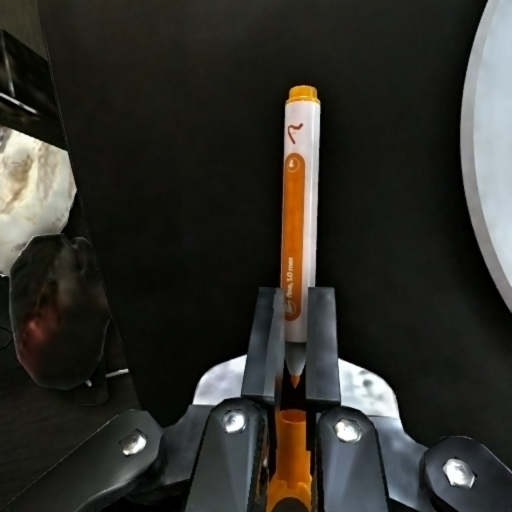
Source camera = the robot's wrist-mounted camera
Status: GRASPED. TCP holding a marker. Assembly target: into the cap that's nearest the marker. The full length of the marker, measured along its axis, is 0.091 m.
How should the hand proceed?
Move the marker 2.3 mm closer to the camera. Then push it straight in.

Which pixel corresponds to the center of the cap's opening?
(294, 416)

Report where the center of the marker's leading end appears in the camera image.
(294, 389)

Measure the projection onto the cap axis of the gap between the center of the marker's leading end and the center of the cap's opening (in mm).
7.3 mm

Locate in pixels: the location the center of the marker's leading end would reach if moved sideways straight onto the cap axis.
(294, 392)

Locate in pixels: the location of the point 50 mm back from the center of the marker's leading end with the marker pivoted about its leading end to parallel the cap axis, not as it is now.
(298, 227)

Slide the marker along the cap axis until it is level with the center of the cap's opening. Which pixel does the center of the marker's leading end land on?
(294, 412)
